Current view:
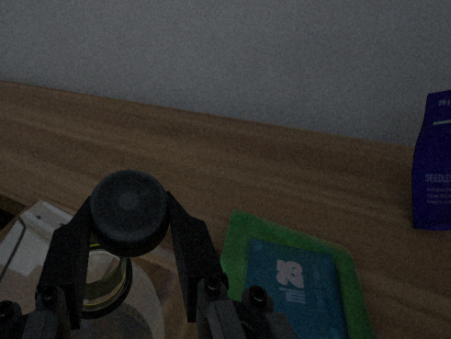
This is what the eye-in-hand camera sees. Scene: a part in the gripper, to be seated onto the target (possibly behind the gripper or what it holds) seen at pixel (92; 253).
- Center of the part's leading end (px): (129, 215)
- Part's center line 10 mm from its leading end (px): (128, 204)
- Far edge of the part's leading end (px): (122, 180)
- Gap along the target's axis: 23.1 mm
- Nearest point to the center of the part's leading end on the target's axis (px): (87, 219)
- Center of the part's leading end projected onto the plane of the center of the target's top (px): (132, 248)
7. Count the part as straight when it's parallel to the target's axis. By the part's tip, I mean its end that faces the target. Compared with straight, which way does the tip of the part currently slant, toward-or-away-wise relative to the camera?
Away from the camera
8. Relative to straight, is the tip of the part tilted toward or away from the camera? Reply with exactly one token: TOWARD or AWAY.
AWAY
